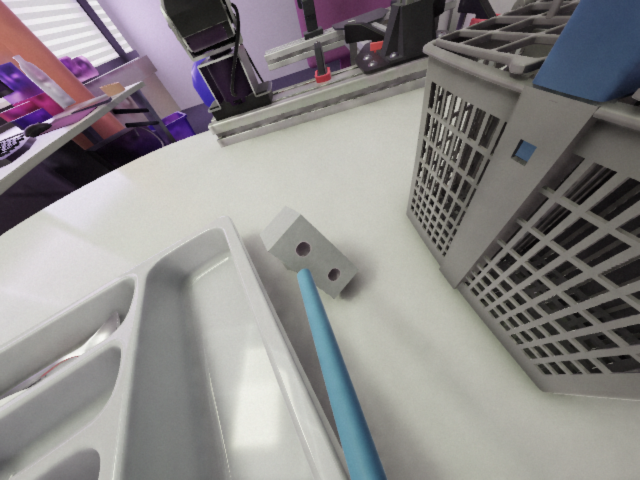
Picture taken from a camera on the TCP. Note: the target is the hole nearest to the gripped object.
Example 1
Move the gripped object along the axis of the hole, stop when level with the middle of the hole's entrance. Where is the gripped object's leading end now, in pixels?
[295, 263]

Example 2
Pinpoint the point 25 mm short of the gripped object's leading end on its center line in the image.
[314, 306]

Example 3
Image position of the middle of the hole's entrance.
[303, 249]

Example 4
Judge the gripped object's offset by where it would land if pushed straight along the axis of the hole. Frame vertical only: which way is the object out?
Toward the bottom

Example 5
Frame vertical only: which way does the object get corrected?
Toward the top

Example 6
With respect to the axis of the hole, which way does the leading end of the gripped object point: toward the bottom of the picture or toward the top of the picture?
up

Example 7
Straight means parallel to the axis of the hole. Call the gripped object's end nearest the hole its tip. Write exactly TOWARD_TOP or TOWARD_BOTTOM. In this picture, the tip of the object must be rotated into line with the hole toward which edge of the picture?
TOWARD_BOTTOM

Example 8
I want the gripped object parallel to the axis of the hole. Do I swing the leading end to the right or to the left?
left

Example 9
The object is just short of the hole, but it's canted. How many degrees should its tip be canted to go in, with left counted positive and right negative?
+9°

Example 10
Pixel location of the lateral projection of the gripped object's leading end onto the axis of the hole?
[312, 258]

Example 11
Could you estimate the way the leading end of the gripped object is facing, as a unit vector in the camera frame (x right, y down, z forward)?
[-0.25, -0.39, 0.89]

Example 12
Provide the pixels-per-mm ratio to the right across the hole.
1.6

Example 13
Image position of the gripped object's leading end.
[303, 274]

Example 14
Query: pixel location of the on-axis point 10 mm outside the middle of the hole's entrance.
[309, 255]
